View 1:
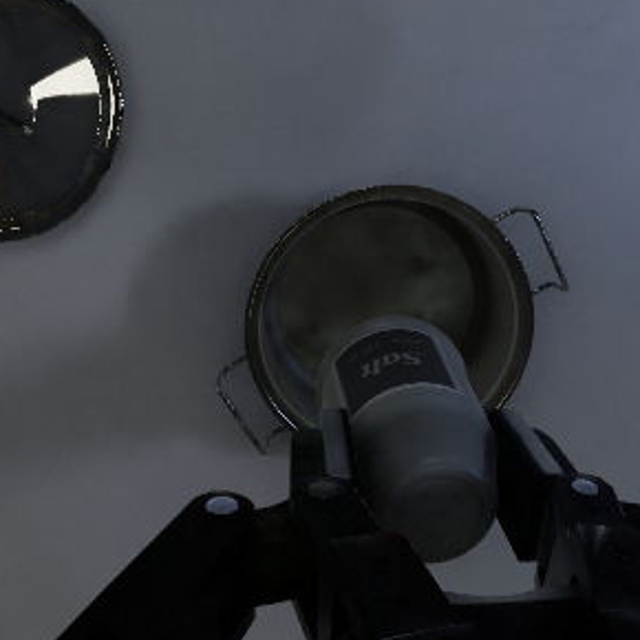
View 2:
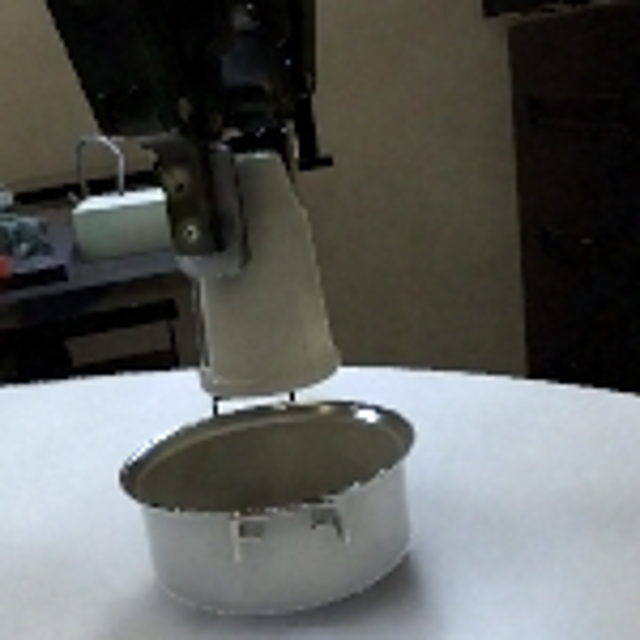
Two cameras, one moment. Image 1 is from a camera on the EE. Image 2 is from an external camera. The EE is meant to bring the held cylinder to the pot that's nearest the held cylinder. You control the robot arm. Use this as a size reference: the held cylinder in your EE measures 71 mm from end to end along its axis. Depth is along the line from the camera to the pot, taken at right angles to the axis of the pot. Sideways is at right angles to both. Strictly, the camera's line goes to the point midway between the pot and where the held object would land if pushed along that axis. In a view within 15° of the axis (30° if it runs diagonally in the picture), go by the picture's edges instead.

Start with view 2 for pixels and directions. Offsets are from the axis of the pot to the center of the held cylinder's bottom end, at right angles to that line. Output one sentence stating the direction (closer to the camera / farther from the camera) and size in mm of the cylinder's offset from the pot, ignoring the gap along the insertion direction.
The cylinder is 7.8 mm closer to the camera.

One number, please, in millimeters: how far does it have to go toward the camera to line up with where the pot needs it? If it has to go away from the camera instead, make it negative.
-7.8 mm

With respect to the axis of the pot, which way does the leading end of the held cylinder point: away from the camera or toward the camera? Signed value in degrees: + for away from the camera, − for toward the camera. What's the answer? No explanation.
0

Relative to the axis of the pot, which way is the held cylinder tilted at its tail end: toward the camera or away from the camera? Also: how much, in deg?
0 deg

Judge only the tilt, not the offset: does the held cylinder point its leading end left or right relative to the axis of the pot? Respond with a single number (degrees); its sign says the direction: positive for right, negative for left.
0
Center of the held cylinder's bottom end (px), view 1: (391, 387)
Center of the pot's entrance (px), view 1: (393, 333)
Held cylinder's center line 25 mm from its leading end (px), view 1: (404, 422)
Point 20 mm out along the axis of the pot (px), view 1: (403, 353)
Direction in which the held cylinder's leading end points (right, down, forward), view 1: [0.00, -0.39, 0.92]
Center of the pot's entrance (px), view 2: (266, 449)
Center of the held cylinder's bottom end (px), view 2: (270, 376)
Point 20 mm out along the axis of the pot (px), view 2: (257, 393)
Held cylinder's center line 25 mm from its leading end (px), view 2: (258, 301)
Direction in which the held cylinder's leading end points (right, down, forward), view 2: [0.16, 0.97, 0.21]
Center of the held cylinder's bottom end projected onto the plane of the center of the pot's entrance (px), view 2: (283, 455)
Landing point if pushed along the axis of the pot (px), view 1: (379, 356)

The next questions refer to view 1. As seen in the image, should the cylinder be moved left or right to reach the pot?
Right

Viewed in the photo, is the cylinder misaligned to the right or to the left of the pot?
Left

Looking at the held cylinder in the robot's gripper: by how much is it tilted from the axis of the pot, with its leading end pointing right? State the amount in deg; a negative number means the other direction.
0
